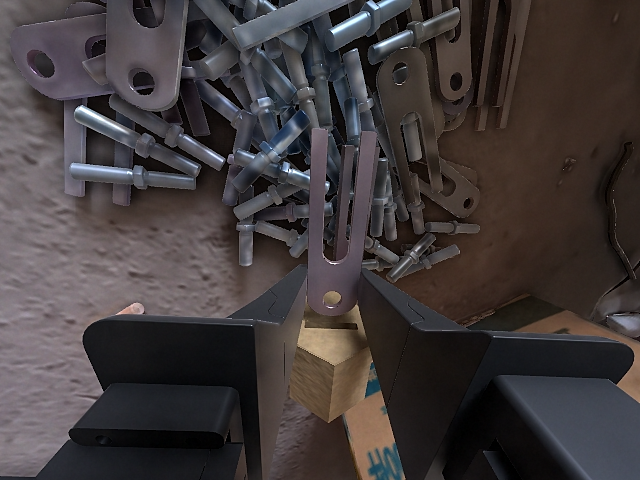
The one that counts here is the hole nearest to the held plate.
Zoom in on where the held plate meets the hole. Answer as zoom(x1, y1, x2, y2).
zoom(180, 170, 420, 410)
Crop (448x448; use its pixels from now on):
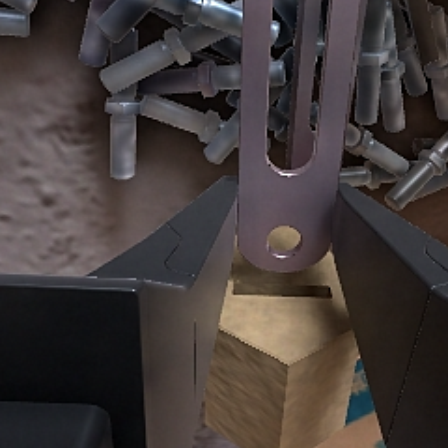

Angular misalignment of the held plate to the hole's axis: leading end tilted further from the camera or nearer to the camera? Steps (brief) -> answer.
Leading end at [281, 269]
50 mm back along its center line: [294, 95]
If it were straight, that would be at [297, 97]
The difference has a component of 1.7 px further from the camera
At about 1.03 px/mm, that's 1.7 / 1.03 = 1.7 mm
Its back end leans asin(1.7 / 50) = 2° that way, so its leading end points nearer to the camera
Answer: Nearer

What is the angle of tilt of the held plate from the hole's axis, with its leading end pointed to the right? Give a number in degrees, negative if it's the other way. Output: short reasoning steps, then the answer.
Leading end at [281, 269]
50 mm back along its center line: [294, 95]
If it were straight, that would be at [297, 97]
The difference has a component of 3.5 px to the left
At about 4.18 px/mm, that's 3.5 / 4.18 = 0.8 mm
Its back end leans asin(0.8 / 50) = 1° that way, so its leading end points to the right
Answer: +1

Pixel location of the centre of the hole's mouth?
[282, 290]

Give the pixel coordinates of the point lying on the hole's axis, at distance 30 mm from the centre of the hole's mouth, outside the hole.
[291, 195]

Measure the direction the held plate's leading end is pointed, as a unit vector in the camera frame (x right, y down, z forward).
[-0.05, 0.95, 0.30]

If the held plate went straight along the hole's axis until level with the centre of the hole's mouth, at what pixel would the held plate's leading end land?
[280, 285]
